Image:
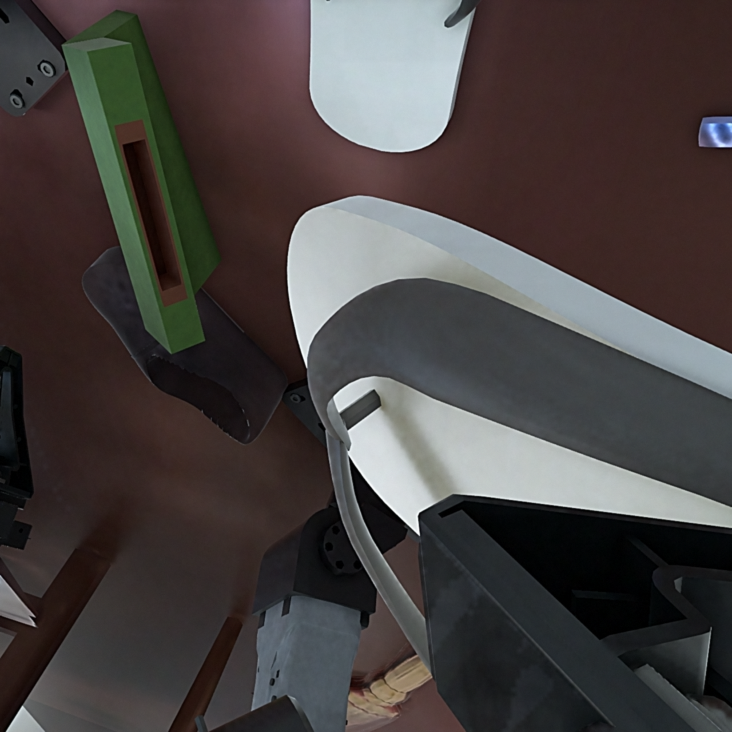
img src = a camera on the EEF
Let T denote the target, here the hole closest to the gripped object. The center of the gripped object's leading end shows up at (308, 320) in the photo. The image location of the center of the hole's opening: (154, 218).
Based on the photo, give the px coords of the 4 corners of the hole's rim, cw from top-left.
(121, 144), (145, 138), (182, 284), (161, 291)
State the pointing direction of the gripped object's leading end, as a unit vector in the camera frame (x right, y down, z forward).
[-0.51, -0.32, 0.80]
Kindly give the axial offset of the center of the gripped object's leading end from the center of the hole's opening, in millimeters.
173.4 mm
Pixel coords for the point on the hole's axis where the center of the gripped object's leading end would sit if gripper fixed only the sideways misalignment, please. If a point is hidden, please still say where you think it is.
(332, 335)
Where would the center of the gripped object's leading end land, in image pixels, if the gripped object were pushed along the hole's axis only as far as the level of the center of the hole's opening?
(133, 206)
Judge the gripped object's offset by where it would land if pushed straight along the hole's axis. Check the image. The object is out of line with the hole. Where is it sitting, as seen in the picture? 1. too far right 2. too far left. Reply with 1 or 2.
2
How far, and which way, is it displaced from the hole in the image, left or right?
9.9 mm left
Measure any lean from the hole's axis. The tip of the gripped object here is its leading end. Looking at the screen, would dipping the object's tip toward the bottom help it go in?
No
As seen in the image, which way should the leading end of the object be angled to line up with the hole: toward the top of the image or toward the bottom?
top
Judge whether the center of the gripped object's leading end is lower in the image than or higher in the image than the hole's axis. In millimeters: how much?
Higher, 8.6 mm
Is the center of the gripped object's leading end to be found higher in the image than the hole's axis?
Yes
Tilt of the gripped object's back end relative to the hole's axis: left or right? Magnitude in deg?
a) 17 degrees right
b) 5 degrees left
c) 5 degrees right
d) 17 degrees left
b
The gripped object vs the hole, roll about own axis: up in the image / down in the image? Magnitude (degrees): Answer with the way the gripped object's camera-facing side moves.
Down, 1 degree
